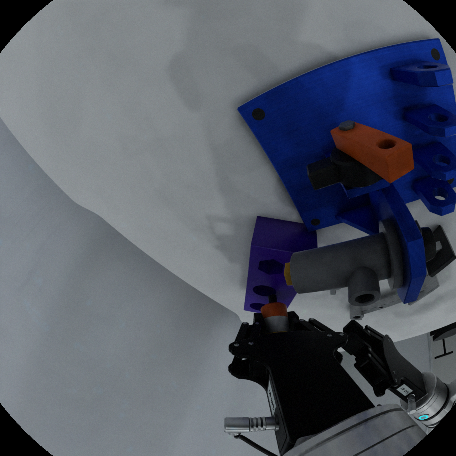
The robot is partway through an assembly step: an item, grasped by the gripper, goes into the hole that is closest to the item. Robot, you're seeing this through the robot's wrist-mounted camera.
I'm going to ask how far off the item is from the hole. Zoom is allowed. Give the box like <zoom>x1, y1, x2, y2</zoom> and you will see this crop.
<zoom>210, 270, 310, 370</zoom>
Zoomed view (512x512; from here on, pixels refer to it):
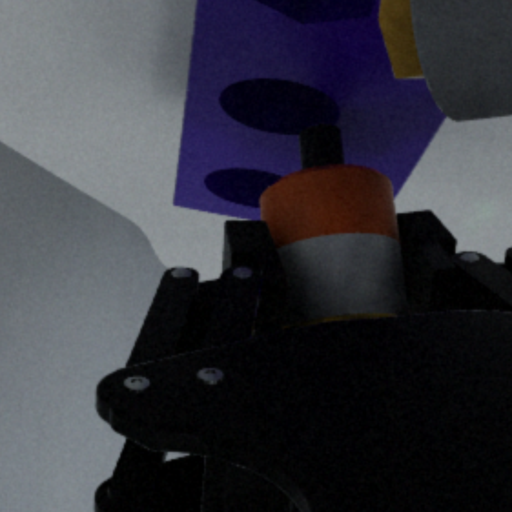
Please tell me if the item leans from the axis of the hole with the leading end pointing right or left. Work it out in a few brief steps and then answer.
Leading end at (319, 131)
30 mm back along its center line: (332, 265)
If it were straight, that would be at (297, 265)
The difference has a component of 34.7 px right
At about 5.08 px/mm, that's 34.7 / 5.08 = 6.8 mm
Its tail end leans asin(6.8 / 30) = 13° that way, so its leading end points left
=> Left
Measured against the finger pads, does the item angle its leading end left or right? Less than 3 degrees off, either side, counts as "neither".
neither
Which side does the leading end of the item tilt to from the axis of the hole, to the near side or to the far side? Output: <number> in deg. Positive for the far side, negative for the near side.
0
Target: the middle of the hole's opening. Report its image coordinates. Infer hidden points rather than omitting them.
(279, 108)
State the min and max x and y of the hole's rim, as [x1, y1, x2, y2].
[219, 78, 339, 134]
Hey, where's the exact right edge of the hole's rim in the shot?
(339, 116)
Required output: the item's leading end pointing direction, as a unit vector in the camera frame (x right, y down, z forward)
[0.02, -0.70, 0.71]
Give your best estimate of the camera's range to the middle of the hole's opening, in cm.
21.8 cm
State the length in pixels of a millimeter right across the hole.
4.7
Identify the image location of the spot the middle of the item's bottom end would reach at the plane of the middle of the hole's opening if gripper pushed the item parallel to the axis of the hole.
(321, 115)
